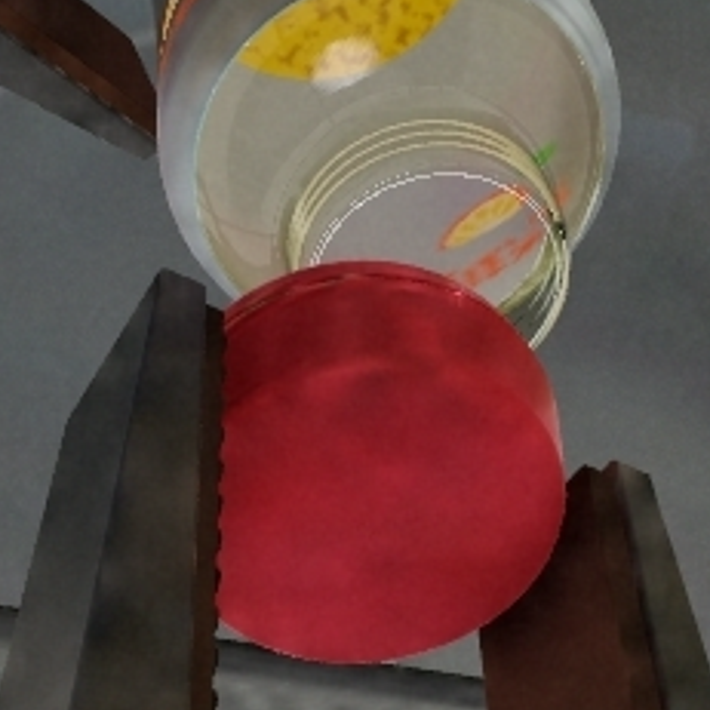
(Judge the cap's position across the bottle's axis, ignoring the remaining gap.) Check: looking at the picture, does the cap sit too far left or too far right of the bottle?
Too far left

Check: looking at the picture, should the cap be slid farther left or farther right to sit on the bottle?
Farther right
